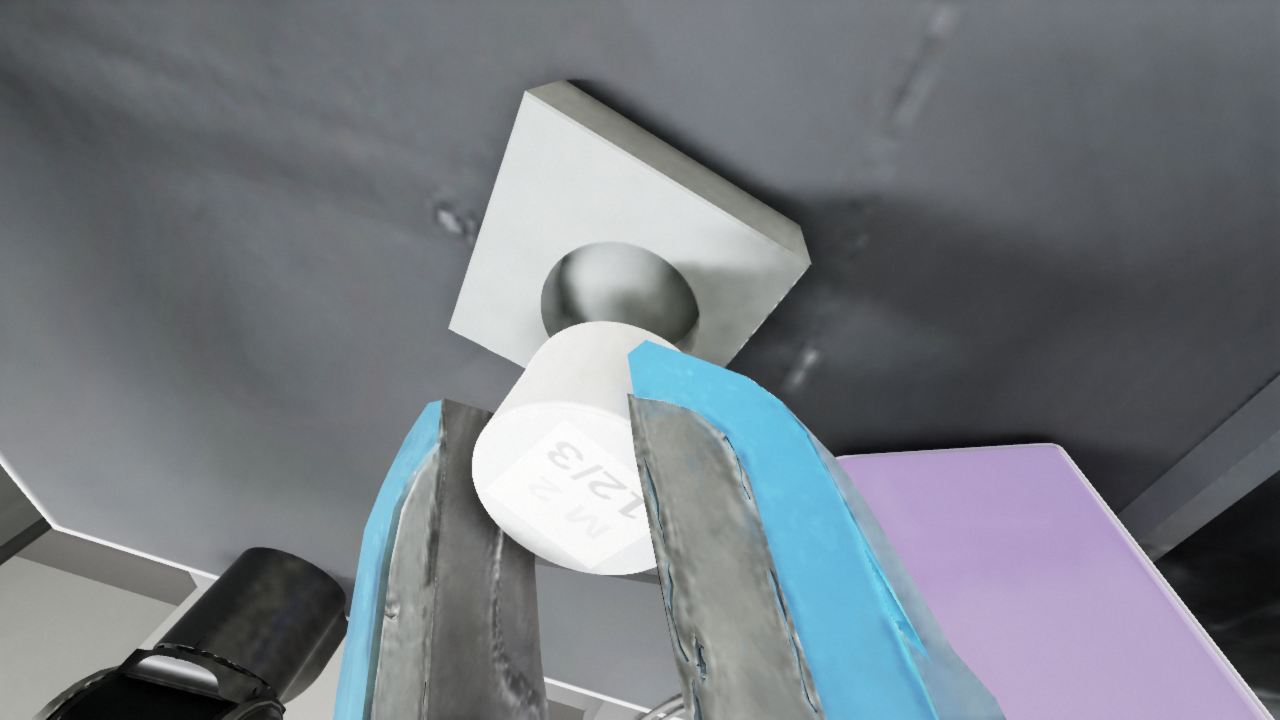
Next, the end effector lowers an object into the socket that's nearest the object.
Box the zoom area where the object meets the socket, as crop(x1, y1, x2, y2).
crop(370, 140, 860, 630)
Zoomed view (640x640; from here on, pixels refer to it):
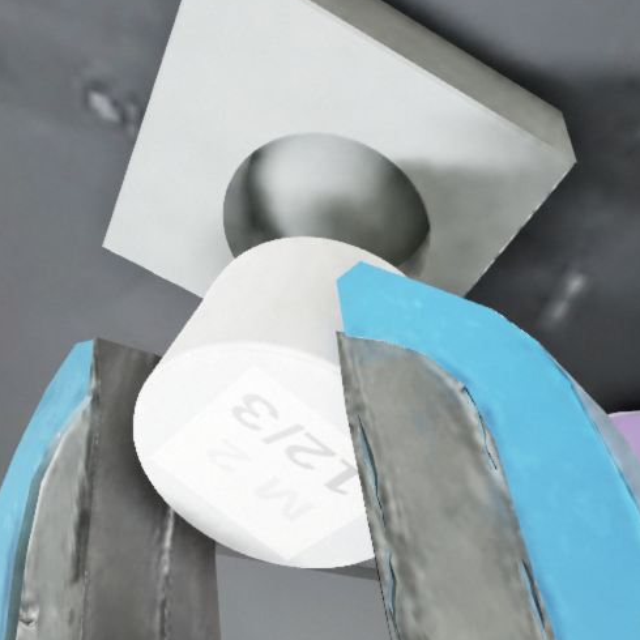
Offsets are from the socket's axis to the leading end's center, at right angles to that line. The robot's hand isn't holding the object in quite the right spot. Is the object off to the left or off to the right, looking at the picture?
It's off to the right.
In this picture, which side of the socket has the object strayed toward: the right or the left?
It has strayed toward the right.
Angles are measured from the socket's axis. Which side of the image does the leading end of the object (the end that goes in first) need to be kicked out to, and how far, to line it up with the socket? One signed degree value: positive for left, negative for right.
3°
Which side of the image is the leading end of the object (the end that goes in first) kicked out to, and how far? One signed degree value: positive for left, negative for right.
-3°
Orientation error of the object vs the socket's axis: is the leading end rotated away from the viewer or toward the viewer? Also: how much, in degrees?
away, 3°
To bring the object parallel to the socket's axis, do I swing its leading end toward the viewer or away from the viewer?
toward
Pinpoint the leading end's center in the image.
(322,348)
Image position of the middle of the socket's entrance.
(324,234)
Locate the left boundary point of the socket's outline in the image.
(223,196)
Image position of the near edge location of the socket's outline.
(357,140)
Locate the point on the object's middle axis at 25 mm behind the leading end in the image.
(277,459)
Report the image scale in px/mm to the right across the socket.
4.9
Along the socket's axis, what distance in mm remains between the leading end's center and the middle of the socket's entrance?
32.4 mm
